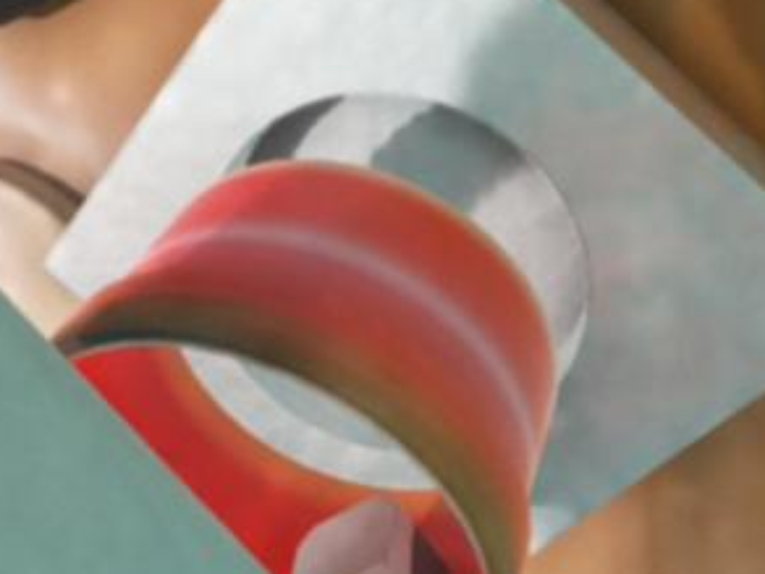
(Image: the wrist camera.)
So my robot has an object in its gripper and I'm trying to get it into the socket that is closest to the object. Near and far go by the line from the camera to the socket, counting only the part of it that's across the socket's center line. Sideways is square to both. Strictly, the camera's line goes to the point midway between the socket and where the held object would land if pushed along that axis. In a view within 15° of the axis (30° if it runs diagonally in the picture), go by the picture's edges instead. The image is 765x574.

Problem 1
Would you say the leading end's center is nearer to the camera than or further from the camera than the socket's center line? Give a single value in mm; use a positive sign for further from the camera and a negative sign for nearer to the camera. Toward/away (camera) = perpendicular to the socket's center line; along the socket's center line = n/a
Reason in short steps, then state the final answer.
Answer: Leading end at [346, 345], socket at [384, 287]
Gap along the axis ≈ 23.5 mm
Pushed straight in, it lands at [383, 282]
Its miss has a component of 3.7 px nearer to the camera
Scale that way ≈ 4.99 px/mm
Offset = 3.7 / 4.99 = 0.7 mm
Answer: -0.7

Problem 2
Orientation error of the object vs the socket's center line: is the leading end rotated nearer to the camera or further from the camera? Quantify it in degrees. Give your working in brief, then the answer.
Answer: If it were straight, the object would be seen about 33° from end-on
It's seen about 45° from end-on
Its back end leans 45 - 33 = 12° further from the camera, so its leading end points nearer to the camera
Answer: Nearer, 12°
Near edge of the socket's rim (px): [481, 119]
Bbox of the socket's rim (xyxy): [202, 91, 587, 452]
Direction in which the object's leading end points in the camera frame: [0.36, -0.60, 0.72]
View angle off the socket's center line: 29°
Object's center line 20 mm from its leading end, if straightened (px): [307, 412]
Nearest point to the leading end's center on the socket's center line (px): [347, 350]
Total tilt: 12°
